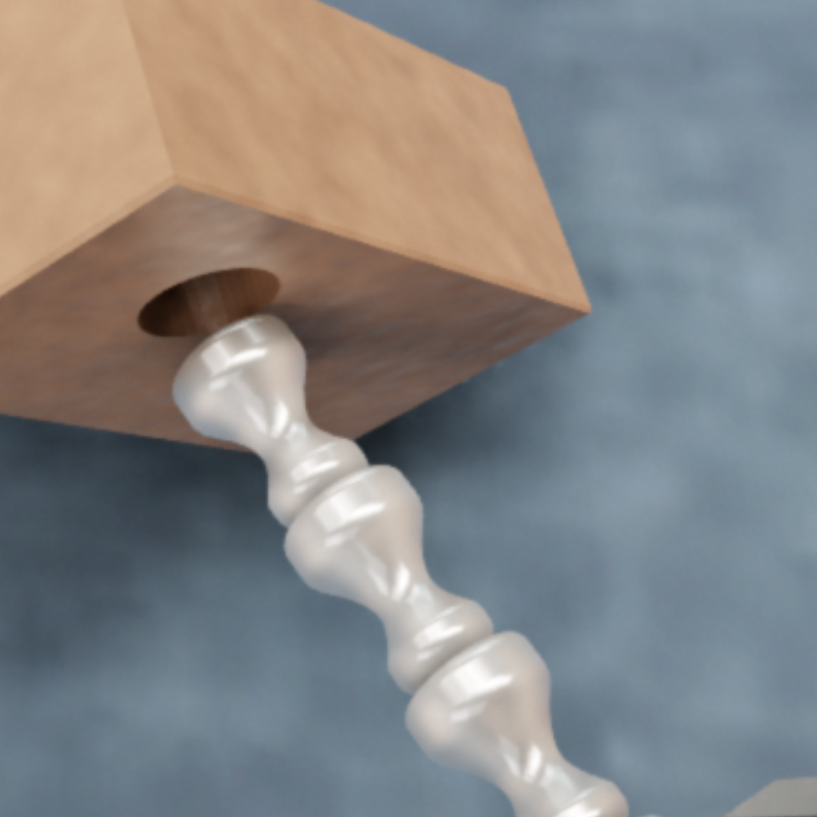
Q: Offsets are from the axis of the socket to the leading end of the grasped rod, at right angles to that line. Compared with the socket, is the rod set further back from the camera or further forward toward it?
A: Further back
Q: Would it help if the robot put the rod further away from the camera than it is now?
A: No
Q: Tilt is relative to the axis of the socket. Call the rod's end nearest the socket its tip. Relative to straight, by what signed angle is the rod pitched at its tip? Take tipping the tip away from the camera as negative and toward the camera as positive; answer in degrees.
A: -5°
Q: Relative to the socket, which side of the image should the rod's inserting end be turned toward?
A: Right
